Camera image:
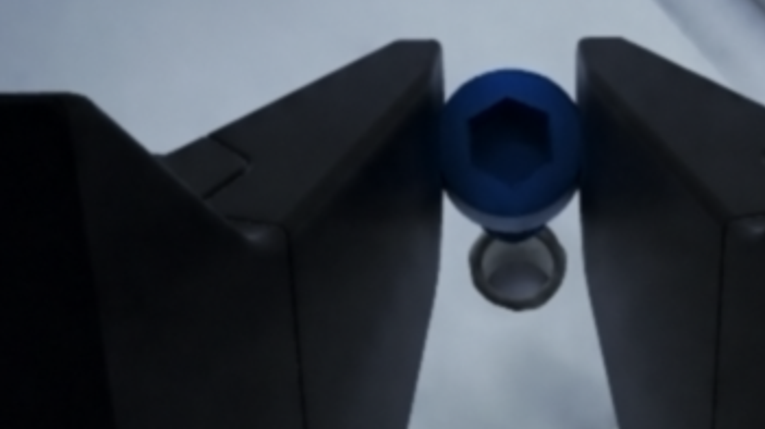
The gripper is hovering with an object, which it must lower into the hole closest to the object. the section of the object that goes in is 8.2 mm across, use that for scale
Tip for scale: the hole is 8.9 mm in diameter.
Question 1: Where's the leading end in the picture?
x=512, y=203
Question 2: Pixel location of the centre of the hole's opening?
x=517, y=262
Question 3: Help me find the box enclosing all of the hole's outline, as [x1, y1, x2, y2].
[482, 230, 552, 296]
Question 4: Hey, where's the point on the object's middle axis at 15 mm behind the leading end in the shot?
x=511, y=173
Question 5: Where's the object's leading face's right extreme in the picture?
x=552, y=201
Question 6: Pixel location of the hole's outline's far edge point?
x=515, y=230
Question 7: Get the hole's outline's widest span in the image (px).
71
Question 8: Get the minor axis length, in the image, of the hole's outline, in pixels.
66
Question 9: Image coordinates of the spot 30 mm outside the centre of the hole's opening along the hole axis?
x=512, y=151
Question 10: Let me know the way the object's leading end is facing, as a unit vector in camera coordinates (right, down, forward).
[0.00, 0.30, 0.95]
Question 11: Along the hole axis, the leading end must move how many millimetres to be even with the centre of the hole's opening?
30 mm
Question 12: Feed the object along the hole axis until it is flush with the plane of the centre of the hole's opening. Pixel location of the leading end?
x=517, y=310
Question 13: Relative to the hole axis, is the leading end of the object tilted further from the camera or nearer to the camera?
further
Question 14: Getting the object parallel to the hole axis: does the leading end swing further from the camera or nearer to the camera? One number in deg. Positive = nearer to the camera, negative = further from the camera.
15
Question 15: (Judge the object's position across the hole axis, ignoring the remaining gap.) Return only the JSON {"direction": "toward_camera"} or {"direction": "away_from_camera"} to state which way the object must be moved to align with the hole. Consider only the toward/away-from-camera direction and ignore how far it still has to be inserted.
{"direction": "away_from_camera"}
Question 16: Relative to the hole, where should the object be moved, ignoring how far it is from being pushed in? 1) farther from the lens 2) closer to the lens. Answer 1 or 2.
1
